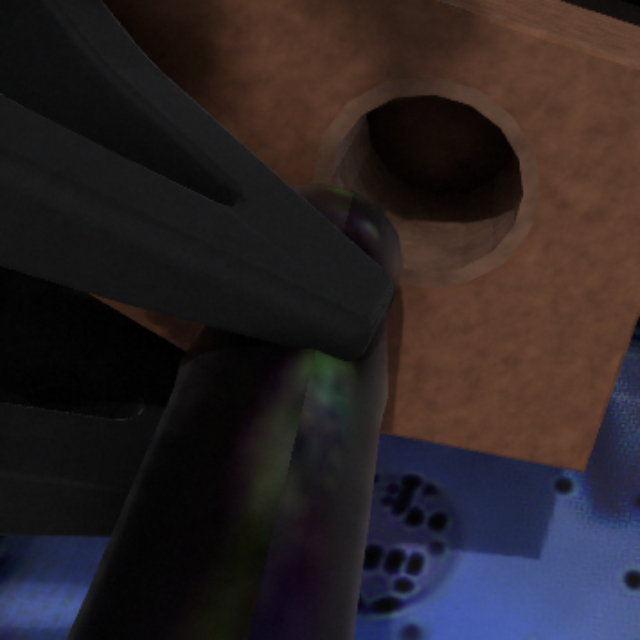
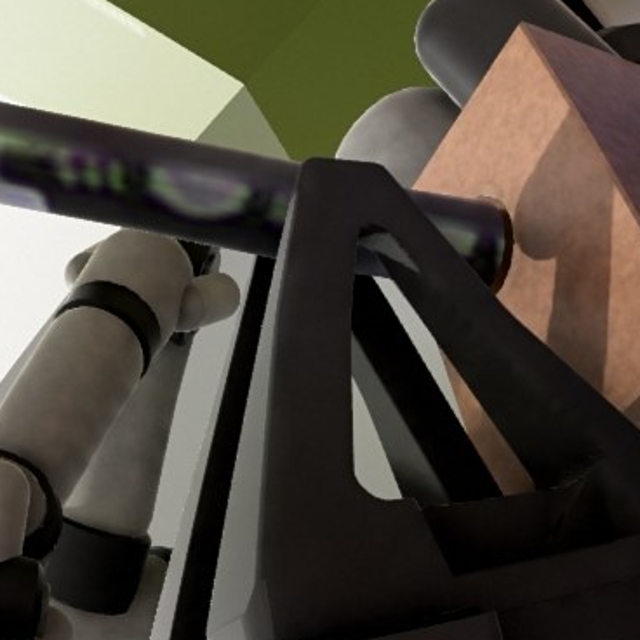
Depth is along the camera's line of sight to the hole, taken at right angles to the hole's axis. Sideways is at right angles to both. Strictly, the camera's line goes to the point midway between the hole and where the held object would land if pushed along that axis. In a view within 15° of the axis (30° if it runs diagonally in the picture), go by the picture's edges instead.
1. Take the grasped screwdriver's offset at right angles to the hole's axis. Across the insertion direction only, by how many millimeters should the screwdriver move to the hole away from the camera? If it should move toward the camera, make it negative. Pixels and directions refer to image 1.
-10.1 mm
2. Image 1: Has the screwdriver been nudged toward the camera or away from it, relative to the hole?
Away from it
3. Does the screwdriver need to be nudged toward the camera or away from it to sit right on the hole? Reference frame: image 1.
Toward it
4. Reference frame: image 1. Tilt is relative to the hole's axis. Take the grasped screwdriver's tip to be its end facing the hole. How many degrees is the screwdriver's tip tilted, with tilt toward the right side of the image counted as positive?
-4°
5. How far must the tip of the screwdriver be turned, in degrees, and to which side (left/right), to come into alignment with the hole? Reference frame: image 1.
4 degrees, right
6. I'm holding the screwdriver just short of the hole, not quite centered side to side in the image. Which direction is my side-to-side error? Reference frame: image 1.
Leftward.
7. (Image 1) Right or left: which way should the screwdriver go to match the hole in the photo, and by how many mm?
Right, 8.9 mm
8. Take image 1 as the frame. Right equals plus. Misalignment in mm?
-8.9 mm
